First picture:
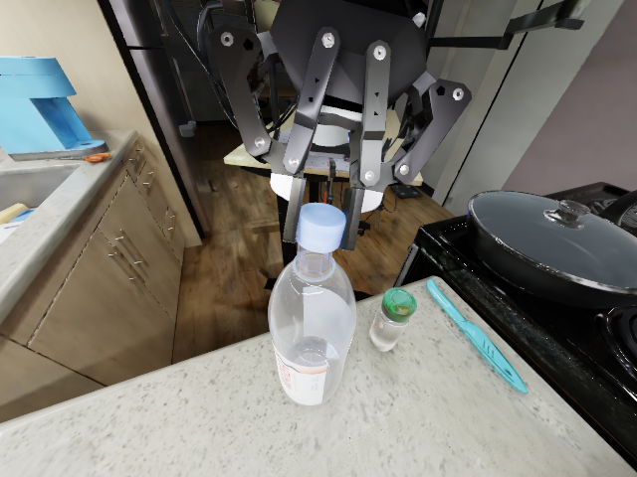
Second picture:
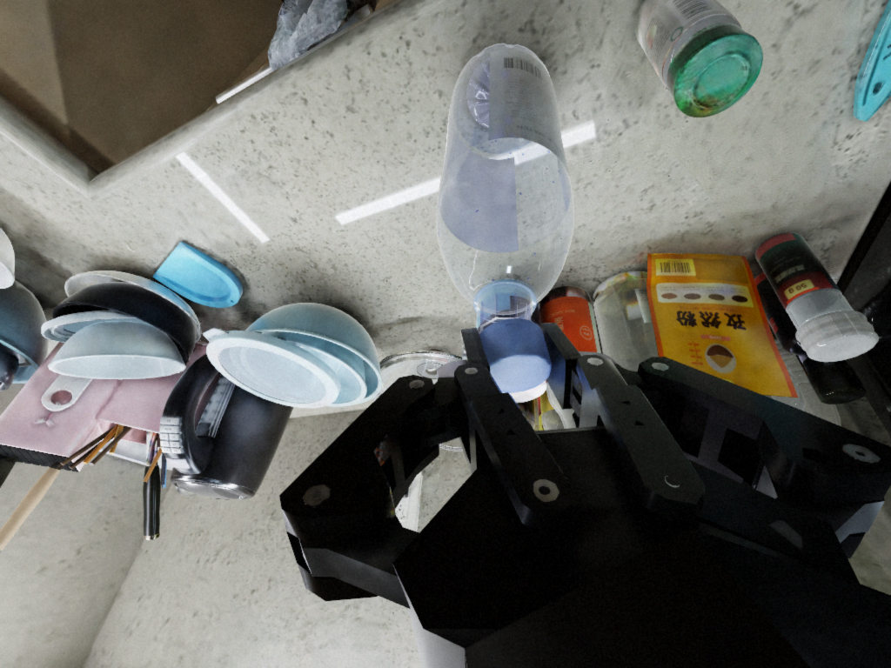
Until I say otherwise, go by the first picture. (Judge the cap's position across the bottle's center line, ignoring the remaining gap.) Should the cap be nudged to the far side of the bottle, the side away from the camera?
No
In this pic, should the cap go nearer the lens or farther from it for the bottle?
Nearer
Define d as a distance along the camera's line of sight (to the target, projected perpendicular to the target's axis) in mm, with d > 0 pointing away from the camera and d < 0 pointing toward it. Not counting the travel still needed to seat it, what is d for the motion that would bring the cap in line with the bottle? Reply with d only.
-2.0
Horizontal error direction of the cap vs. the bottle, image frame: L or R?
R
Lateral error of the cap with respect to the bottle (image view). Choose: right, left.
Right
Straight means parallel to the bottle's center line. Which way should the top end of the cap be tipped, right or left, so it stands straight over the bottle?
It should be tipped left.
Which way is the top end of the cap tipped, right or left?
It's tipped right.
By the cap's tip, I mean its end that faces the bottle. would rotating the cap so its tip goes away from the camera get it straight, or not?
yes
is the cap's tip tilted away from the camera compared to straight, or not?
no
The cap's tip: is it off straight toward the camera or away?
Toward, by 5°.
